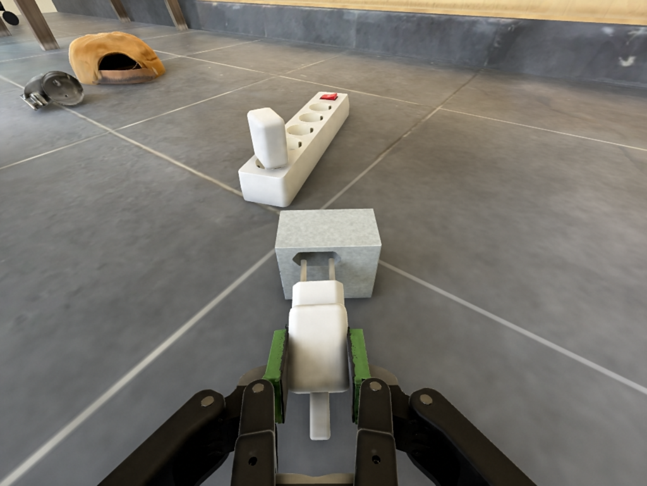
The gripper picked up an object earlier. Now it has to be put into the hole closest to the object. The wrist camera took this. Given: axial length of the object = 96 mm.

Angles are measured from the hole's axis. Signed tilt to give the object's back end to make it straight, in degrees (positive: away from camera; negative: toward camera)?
-13°
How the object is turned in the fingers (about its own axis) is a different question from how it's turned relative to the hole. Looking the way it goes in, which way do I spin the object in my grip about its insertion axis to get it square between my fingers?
Clockwise
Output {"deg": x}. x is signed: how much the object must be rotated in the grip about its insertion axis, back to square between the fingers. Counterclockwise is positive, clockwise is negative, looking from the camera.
{"deg": -3}
